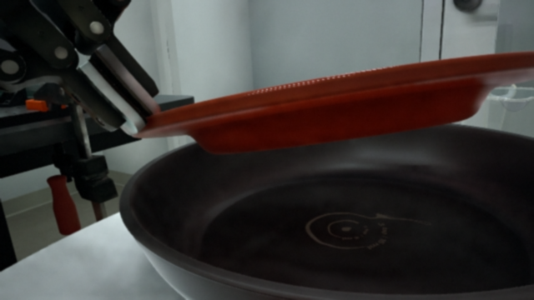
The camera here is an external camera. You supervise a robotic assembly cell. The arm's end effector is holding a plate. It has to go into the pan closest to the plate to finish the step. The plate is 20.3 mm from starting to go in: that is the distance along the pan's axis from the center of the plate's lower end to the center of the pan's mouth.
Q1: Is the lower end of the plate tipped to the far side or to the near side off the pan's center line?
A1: Near side
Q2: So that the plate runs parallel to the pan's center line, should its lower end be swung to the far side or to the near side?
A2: Far side
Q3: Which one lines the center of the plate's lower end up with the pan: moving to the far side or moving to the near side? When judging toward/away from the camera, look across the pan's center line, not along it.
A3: Far side
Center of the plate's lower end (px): (333, 136)
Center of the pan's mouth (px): (351, 161)
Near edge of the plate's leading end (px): (324, 143)
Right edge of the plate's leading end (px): (465, 118)
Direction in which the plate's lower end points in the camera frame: [0.15, 0.99, 0.04]
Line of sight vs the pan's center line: 73°
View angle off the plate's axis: 88°
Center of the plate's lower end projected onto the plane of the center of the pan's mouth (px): (333, 165)
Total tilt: 14°
